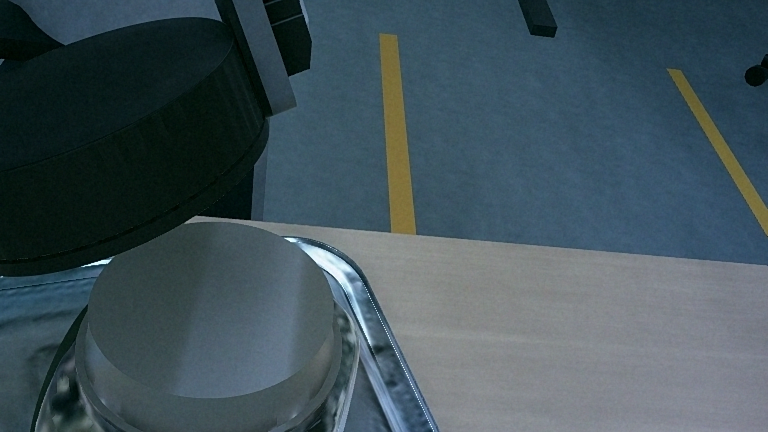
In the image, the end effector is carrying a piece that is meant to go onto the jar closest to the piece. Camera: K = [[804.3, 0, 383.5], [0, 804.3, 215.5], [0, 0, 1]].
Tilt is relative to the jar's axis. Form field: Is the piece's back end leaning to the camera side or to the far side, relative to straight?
The back end leans 12° to the far side.
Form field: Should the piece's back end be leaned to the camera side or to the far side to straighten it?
The back end should be leaned 12° to the camera side.
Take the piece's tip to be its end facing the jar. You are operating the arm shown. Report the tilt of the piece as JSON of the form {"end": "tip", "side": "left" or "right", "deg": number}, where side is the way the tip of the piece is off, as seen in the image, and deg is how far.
{"end": "tip", "side": "right", "deg": 21}
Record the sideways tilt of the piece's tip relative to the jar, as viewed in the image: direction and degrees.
Right, 21°
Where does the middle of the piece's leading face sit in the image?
(116, 175)
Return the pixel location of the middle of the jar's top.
(214, 300)
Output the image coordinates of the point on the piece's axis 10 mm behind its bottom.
(94, 131)
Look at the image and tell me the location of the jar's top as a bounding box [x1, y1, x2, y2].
[86, 221, 334, 399]
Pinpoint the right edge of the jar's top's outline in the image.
(333, 293)
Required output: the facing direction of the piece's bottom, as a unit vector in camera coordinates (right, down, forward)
[0.25, 0.81, 0.53]
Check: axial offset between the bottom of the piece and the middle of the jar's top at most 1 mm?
No
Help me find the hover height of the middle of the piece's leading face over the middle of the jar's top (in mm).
35
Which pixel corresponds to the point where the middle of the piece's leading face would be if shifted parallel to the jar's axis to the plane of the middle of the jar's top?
(126, 297)
